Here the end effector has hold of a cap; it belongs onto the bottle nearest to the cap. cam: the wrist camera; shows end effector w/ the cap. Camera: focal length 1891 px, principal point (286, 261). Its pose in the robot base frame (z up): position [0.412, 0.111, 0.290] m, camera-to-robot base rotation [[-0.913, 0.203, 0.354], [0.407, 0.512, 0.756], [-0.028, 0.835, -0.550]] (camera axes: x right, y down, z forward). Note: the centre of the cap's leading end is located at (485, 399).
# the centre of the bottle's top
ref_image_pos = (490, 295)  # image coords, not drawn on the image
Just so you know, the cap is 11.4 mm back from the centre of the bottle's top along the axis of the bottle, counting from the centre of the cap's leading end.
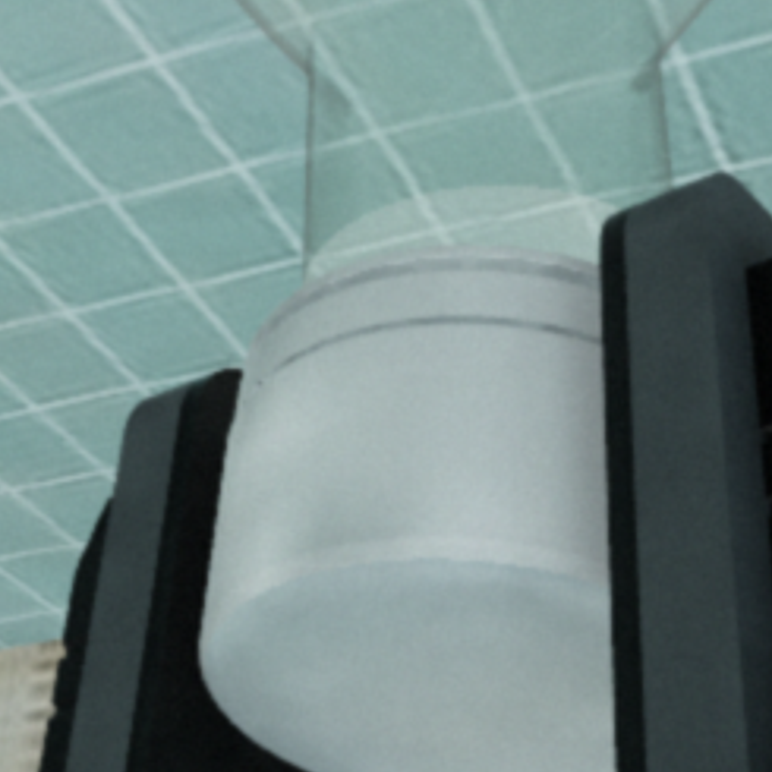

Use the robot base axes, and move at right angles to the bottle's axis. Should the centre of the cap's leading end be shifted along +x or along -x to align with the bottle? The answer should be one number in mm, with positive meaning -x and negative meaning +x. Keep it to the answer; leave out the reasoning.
-1
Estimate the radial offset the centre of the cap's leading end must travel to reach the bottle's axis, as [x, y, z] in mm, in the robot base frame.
[1.2, 5.6, 0.0]
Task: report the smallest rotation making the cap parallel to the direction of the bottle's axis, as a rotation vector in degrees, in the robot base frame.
[-8, -2, 0]
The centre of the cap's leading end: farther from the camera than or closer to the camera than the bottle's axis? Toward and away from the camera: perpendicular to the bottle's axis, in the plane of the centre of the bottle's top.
Closer
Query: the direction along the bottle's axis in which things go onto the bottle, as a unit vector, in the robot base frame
[0.00, 0.00, -1.00]
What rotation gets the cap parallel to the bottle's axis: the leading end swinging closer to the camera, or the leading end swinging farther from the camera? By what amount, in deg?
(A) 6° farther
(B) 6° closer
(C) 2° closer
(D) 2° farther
B
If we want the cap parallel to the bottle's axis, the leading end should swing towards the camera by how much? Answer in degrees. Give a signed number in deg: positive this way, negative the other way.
6
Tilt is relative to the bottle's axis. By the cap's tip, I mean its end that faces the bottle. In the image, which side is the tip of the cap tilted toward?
Right
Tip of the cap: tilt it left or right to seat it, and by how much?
Left by 4°
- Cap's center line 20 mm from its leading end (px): (467, 688)
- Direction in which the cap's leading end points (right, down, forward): [0.12, -0.77, 0.63]
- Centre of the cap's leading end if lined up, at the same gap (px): (496, 442)
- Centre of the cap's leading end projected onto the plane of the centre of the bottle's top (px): (480, 249)
